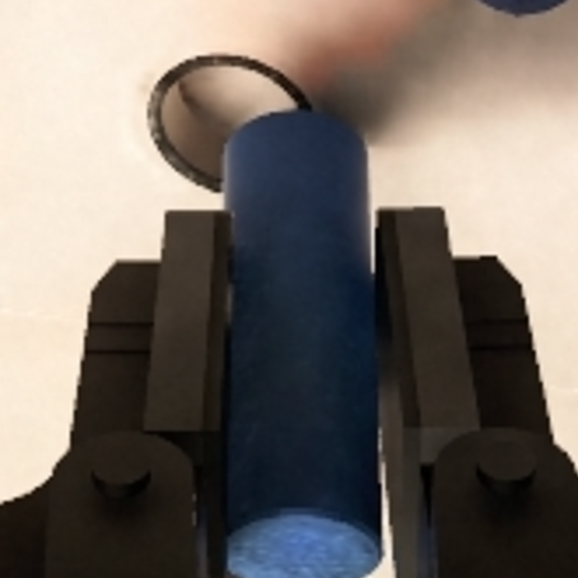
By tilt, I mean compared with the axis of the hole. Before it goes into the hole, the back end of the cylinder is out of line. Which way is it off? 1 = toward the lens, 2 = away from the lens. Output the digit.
2

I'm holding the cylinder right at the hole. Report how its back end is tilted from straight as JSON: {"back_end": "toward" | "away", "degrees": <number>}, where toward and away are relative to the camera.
{"back_end": "away", "degrees": 10}

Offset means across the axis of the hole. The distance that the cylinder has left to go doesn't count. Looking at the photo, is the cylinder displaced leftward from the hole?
No

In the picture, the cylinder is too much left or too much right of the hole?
Too much right

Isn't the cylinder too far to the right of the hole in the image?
Yes

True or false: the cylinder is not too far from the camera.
True

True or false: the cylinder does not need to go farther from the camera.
False

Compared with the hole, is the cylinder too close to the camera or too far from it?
Too close

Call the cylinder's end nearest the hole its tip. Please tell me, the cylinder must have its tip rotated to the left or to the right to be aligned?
To the right.

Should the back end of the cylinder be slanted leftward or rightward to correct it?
It should be slanted leftward.

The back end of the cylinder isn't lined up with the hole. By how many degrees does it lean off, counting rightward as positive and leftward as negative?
+14°
